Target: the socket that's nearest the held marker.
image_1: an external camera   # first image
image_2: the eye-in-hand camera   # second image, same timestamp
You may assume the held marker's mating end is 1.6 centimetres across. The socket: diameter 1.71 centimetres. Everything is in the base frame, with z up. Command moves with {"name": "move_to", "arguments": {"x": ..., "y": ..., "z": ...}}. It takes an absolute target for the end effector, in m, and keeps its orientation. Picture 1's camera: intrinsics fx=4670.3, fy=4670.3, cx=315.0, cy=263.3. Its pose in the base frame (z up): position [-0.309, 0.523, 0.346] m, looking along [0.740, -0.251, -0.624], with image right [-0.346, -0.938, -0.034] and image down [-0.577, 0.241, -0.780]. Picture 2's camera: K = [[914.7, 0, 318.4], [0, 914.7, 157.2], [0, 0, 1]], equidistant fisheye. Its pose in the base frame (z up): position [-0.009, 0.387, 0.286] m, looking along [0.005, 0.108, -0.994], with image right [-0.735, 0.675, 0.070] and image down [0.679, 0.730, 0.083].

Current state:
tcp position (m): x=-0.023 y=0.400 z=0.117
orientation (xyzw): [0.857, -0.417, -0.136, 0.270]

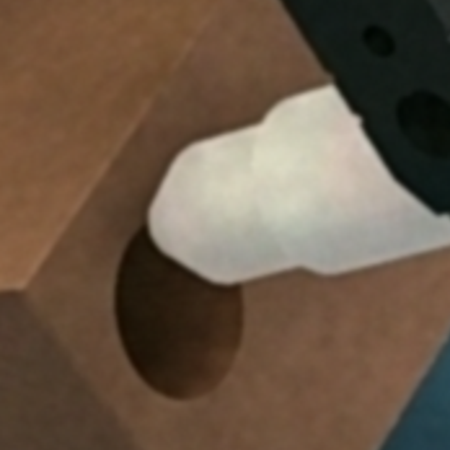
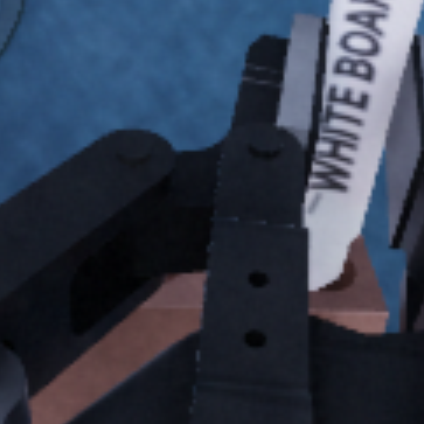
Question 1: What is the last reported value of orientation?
[0.857, -0.417, -0.136, 0.270]
